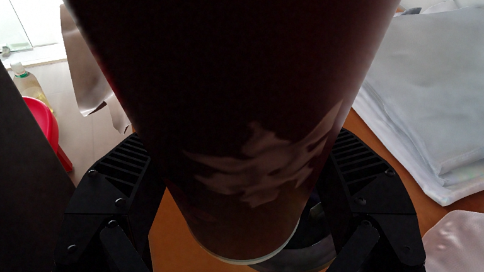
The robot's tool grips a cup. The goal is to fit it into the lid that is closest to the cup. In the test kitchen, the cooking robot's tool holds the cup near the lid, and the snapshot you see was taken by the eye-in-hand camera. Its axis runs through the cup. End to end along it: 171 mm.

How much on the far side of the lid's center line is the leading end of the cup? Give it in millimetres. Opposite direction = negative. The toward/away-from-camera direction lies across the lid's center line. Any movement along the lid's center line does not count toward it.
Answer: -19.8
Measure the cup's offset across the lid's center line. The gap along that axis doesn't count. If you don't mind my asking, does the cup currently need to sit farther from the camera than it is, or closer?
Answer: farther
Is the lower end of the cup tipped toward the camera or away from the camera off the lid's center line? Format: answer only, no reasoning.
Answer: Away
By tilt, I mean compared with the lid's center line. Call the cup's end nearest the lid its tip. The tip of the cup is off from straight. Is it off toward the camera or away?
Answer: away
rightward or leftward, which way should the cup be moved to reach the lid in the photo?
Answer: rightward
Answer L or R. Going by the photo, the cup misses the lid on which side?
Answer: L
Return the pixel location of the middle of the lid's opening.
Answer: [285, 197]
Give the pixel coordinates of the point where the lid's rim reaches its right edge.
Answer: [341, 202]
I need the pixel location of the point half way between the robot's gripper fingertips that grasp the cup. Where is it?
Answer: [241, 129]
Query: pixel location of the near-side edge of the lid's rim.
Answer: [283, 249]
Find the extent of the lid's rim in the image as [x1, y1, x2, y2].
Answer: [230, 155, 341, 249]
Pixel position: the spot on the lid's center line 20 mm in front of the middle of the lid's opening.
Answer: [288, 179]
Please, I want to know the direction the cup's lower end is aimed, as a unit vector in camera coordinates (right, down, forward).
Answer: [0.02, 0.58, 0.81]
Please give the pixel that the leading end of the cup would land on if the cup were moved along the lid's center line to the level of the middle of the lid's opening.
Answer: [242, 220]
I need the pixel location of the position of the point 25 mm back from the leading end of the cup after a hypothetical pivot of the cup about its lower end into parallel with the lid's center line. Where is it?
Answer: [242, 185]
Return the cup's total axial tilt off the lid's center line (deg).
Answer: 8
